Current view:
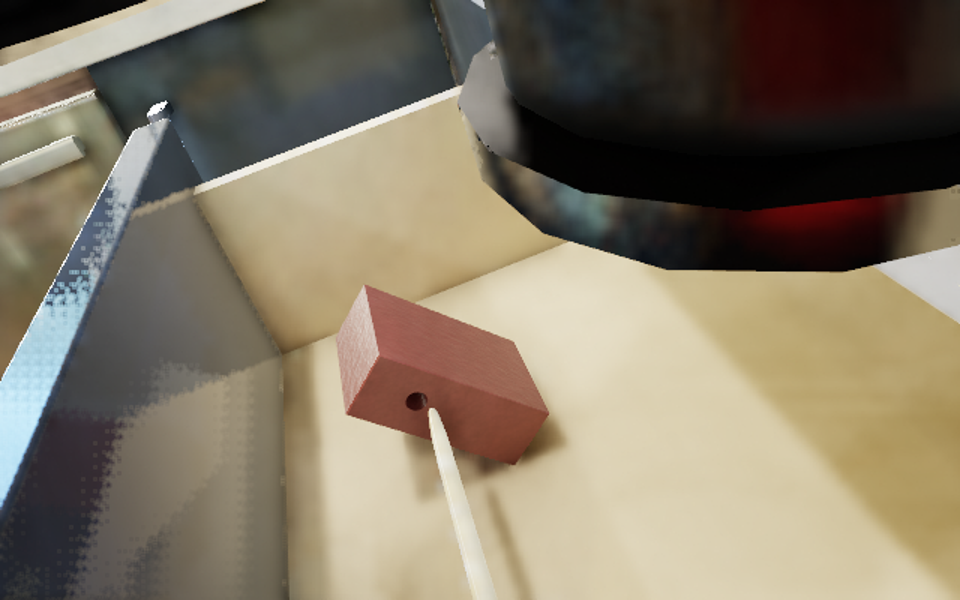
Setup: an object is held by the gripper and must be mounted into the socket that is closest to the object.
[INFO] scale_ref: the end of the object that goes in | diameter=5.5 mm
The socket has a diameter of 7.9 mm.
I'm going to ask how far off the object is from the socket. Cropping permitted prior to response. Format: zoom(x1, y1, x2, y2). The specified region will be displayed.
zoom(350, 340, 500, 490)
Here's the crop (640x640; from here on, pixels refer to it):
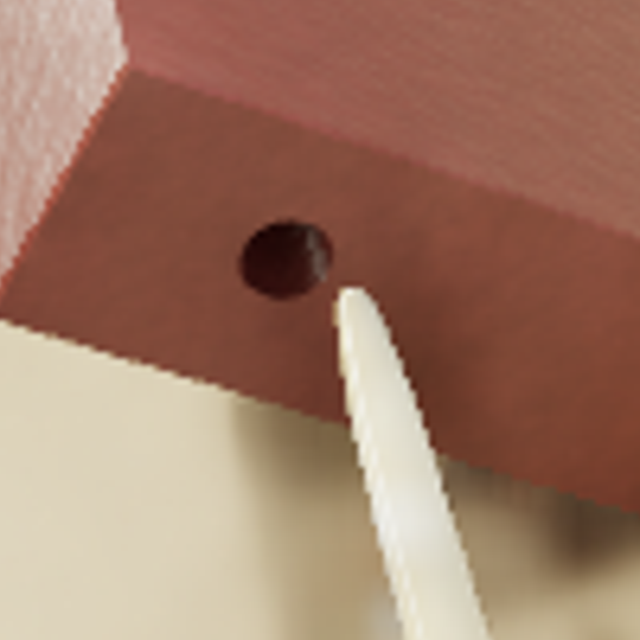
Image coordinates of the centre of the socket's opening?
(286, 259)
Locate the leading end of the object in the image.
(351, 295)
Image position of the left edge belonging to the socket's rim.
(239, 273)
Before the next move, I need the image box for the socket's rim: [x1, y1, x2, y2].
[239, 220, 333, 298]
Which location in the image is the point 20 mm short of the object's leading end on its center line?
(394, 449)
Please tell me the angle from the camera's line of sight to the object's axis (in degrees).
38 degrees
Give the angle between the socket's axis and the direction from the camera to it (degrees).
37 degrees
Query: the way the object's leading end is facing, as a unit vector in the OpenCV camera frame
[-0.22, -0.48, 0.85]
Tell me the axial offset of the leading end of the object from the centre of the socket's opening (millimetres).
4.5 mm
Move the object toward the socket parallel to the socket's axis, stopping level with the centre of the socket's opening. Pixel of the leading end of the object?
(342, 263)
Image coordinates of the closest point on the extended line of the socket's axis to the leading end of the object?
(294, 291)
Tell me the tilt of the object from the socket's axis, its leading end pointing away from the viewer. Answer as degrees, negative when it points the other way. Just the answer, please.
0
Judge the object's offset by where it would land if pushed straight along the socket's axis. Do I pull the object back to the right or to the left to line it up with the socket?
left
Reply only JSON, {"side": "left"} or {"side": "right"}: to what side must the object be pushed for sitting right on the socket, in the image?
{"side": "left"}
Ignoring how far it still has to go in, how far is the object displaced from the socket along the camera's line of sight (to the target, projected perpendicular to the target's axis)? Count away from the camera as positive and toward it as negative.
+2.0 mm
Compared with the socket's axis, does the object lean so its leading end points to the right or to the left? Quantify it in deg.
0 degrees
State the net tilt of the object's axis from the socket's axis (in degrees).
0 degrees
